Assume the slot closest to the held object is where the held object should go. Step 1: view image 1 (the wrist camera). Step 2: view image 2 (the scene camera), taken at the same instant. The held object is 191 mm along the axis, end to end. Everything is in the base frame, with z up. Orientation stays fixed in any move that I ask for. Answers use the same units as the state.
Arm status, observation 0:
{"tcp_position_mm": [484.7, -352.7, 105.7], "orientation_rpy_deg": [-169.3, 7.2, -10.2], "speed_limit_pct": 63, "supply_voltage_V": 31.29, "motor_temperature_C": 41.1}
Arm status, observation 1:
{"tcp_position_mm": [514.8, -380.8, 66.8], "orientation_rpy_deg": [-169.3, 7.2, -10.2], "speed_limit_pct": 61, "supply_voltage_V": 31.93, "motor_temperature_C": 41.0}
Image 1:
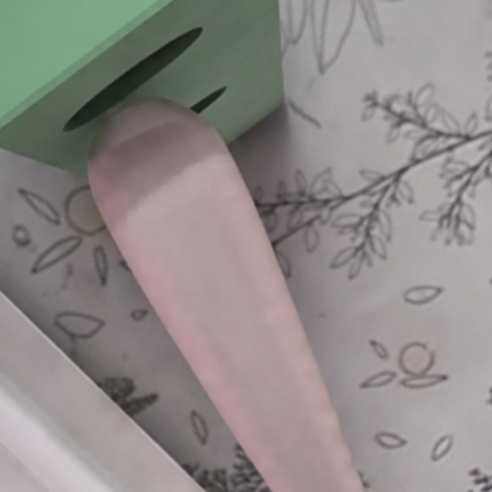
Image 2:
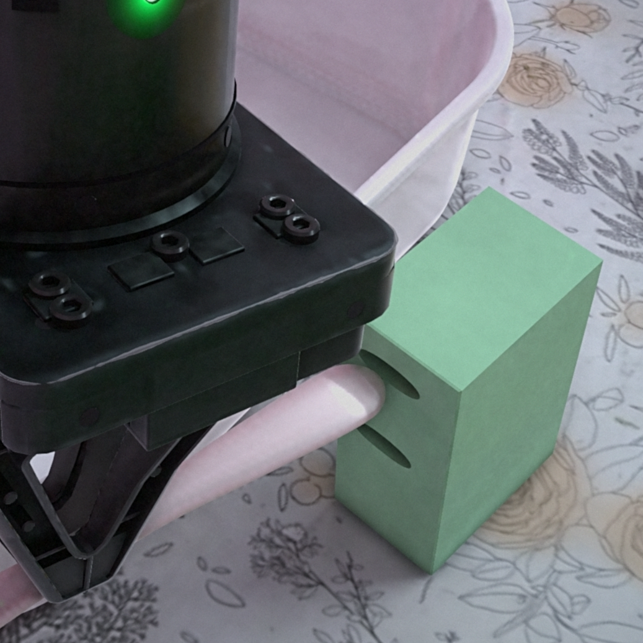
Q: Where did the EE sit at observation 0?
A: [484.7, -352.7, 105.7]
